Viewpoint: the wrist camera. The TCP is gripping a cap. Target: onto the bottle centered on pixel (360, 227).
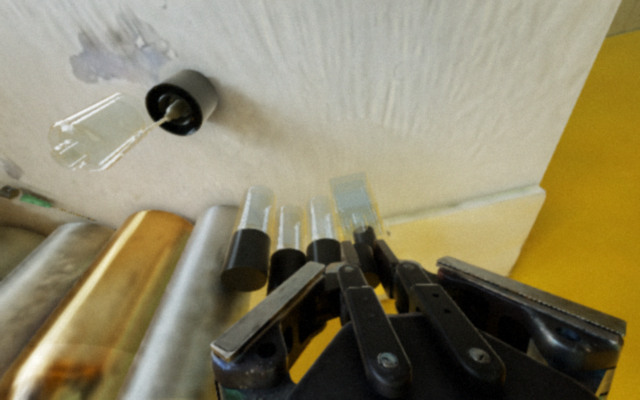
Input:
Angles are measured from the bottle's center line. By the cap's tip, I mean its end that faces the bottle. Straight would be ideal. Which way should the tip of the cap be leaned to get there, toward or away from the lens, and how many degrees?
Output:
Toward the lens, 7°
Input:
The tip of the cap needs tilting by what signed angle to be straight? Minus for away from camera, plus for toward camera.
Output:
+7°
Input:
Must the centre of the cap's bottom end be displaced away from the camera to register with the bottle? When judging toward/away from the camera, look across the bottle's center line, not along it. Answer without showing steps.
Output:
no
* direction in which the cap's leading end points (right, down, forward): [-0.04, -0.53, 0.85]
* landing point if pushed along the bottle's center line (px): (354, 234)
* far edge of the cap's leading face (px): (361, 260)
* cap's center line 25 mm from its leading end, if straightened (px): (366, 282)
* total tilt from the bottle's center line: 7°
